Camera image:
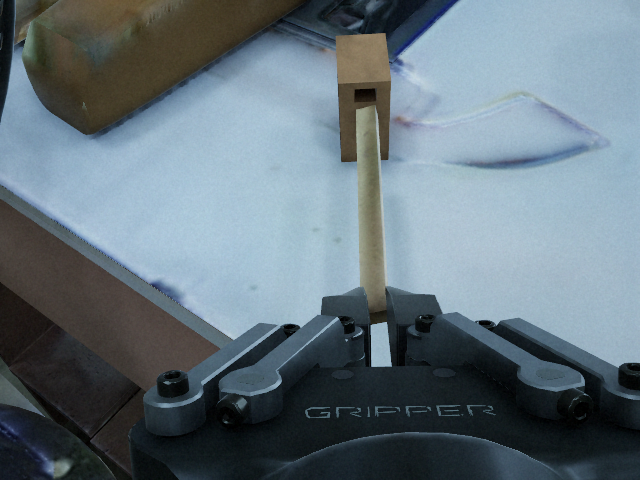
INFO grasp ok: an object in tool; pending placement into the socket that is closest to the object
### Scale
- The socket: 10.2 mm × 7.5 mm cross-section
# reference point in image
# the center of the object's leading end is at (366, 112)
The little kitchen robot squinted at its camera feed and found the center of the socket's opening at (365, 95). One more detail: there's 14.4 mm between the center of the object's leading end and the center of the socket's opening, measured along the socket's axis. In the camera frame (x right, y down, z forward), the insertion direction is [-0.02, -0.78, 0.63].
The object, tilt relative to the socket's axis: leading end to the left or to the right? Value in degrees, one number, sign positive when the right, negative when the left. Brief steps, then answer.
Leading end at (366, 112)
50 mm back along its center line: (370, 189)
If it were straight, that would be at (374, 198)
The difference has a component of 3.2 px to the left
At about 2.6 px/mm, that's 3.2 / 2.6 = 1.2 mm
Its back end leans asin(1.2 / 50) = 1° that way, so its leading end points to the right
Answer: +1

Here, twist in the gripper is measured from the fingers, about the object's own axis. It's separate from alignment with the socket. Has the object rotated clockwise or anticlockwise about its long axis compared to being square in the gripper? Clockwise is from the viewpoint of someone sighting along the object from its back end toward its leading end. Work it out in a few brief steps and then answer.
Across its leading end, its midline runs from (357, 115) to (376, 110)
Square in the fingers, that would run from (356, 112) to (376, 112)
So it's rolled about 15° anticlockwise
Answer: Anticlockwise

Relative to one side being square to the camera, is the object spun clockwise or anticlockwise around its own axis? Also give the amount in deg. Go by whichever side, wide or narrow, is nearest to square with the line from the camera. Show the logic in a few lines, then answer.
Across its leading end, its midline runs from (357, 115) to (376, 110)
Square to the camera, that would run from (356, 113) to (376, 112)
So it's rolled about 13° anticlockwise
Answer: 13° anticlockwise

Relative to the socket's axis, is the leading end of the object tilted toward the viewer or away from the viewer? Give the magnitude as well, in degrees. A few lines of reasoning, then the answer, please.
If it were straight, the object would be seen about 41° from end-on
It's seen about 36° from end-on
Its back end leans 41 - 36 = 5° toward the viewer, so its leading end points away from the viewer
Answer: 5° away

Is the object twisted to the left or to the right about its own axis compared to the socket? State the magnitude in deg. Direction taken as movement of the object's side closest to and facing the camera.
15° left

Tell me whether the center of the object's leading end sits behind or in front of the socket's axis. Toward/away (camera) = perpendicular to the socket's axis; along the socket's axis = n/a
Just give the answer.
In front

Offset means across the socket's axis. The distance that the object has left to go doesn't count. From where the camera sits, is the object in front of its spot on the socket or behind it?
in front

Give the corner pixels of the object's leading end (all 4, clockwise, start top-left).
(355, 109), (374, 104), (378, 115), (359, 120)

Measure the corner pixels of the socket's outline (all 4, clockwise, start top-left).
(354, 89), (377, 88), (376, 101), (354, 102)

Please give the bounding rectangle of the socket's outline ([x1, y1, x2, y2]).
[354, 88, 377, 102]

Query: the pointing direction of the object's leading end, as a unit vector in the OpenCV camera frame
[0.02, -0.72, 0.69]

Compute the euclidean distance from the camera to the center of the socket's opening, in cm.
31.8 cm

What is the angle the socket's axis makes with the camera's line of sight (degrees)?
40

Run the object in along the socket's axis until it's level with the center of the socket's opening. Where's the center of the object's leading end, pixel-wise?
(365, 91)

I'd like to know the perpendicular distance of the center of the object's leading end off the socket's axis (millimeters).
2.3
